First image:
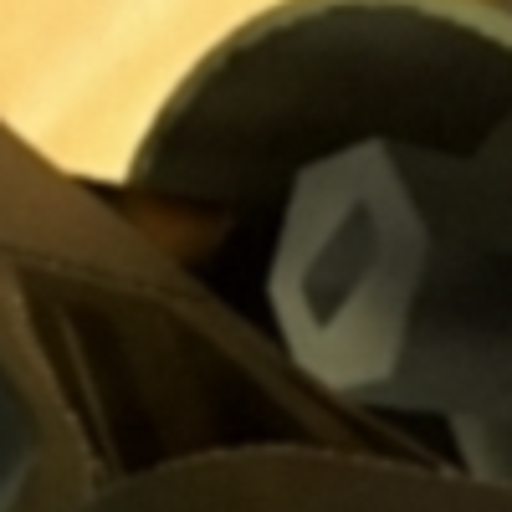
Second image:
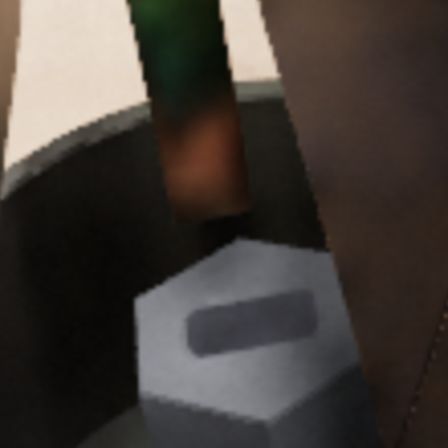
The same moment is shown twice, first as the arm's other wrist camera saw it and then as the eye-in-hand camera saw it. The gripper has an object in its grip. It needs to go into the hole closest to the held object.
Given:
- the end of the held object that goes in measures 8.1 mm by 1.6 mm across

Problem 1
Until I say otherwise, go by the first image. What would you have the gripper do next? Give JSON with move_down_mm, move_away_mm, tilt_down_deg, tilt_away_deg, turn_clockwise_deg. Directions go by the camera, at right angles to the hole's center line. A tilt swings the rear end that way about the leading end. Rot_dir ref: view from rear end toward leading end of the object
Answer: {"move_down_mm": 0.4, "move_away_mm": -3.1, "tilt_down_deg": 0, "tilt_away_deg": 1, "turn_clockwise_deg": 4}
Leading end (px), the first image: [222, 238]
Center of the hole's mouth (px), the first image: [340, 264]
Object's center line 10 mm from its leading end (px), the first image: [139, 223]
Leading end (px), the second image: [214, 216]
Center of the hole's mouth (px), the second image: [252, 323]
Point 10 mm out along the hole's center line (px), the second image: [239, 253]
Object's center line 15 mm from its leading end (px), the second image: [191, 97]
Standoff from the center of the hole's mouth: 13 mm
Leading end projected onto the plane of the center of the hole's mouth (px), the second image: [232, 310]
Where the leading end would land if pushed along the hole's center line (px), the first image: [324, 257]
